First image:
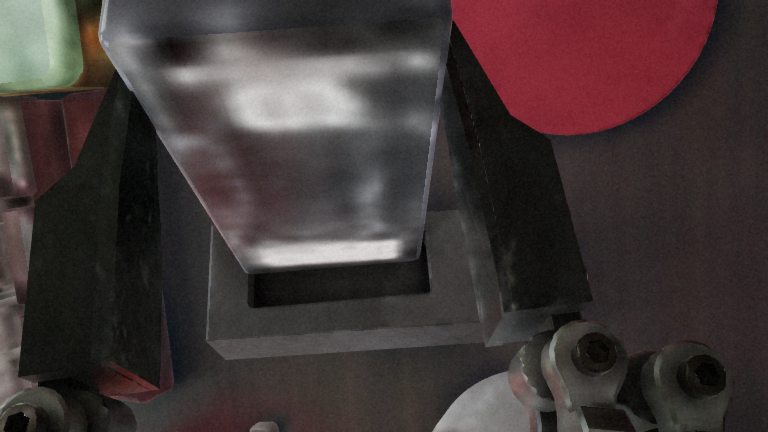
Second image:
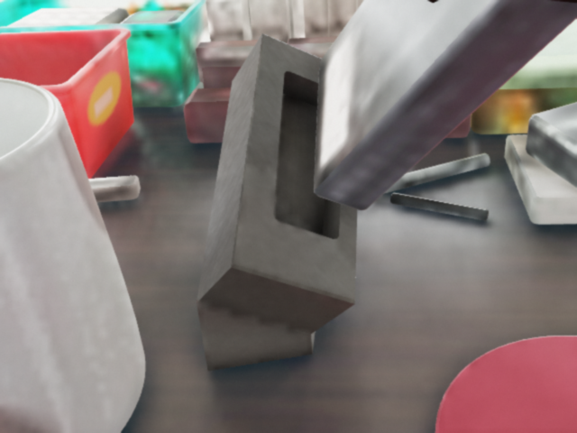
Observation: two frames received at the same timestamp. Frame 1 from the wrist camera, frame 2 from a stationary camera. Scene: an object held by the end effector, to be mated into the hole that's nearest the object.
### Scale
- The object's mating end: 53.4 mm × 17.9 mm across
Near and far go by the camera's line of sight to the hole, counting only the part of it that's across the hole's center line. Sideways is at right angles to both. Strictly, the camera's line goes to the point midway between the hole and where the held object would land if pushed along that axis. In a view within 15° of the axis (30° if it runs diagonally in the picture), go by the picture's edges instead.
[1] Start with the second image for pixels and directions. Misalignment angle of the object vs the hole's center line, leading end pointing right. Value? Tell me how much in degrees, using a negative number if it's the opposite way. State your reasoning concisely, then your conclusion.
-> Leading end at (338,134)
50 mm back along its center line: (435,24)
If it were straight, that would be at (438,26)
The difference has a component of 3.7 px left
At about 3.98 px/mm, that's 3.7 / 3.98 = 0.9 mm
Its back end leans asin(0.9 / 50) = 1° that way, so its leading end points right
So: +1

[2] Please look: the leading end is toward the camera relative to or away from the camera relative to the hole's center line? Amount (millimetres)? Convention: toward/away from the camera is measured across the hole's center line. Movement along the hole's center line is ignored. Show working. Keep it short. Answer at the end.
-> The second image: leading end at (338,134), hole at (310,150)
The first image: leading end at (332,243), hole at (339,267)
Let g be the gap along the axis, d the offset away from the second image's camera, and s the offset to the right in the second image
s ≈ 3.2 mm
In the second image it looks 9.5 mm out along the axis: 0.7 g + 0.71 d - 0.01 s = 9.5
In the first image it looks -0.7 mm across the axis (right is positive): -0.79 d + 0.62 s = -0.7
Solving: g = 10.2 mm, d = 3.4 mm
So: 3.4 mm away

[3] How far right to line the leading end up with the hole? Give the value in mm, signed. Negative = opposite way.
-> -3.2

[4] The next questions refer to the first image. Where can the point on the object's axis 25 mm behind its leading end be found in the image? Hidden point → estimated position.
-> (325,210)

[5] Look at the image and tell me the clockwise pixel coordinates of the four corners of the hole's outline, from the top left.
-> (248,240), (427,229), (433,296), (247,308)

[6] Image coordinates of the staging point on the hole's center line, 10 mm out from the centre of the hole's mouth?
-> (337,256)

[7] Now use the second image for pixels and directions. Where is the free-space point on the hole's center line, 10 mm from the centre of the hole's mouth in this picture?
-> (325,133)

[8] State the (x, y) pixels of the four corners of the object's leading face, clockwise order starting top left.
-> (318,62), (365,81), (362,214), (308,196)

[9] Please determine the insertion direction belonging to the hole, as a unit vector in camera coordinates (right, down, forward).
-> [-0.45, 0.45, 0.77]

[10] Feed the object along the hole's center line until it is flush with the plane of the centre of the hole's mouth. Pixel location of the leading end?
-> (323,151)

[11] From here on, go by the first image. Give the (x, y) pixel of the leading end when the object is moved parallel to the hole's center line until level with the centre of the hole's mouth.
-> (334,255)

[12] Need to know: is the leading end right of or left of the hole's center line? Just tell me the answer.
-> left
